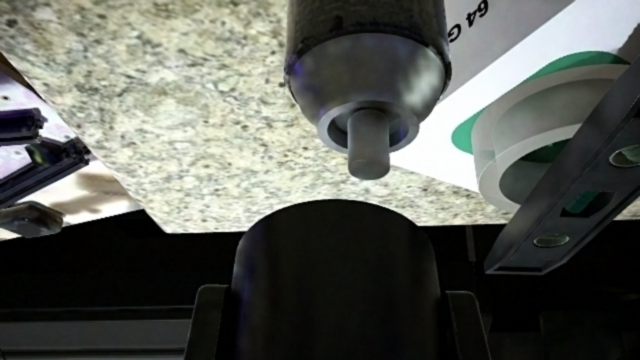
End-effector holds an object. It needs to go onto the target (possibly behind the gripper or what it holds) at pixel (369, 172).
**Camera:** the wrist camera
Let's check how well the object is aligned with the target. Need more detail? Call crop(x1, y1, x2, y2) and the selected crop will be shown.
crop(210, 70, 500, 360)
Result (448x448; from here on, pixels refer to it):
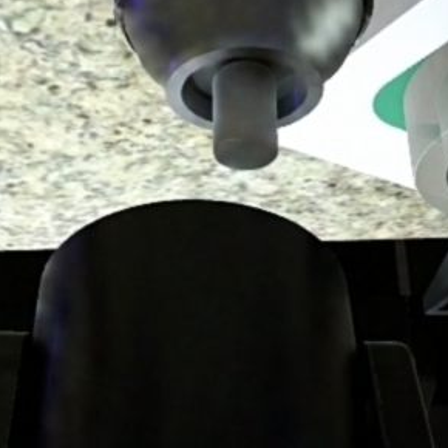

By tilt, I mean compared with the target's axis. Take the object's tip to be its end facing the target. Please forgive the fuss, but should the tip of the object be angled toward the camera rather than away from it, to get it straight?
Yes

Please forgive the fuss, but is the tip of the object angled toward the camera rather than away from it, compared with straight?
No

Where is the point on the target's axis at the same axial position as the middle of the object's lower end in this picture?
[249, 301]

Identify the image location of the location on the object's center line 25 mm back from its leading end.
[192, 437]

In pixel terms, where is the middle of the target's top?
[245, 158]

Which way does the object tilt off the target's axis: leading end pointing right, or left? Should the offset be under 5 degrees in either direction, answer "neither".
neither

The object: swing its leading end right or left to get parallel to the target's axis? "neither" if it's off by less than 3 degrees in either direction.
neither

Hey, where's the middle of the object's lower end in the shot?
[192, 300]

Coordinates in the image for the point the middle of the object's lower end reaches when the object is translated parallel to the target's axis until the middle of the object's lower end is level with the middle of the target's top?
[193, 157]
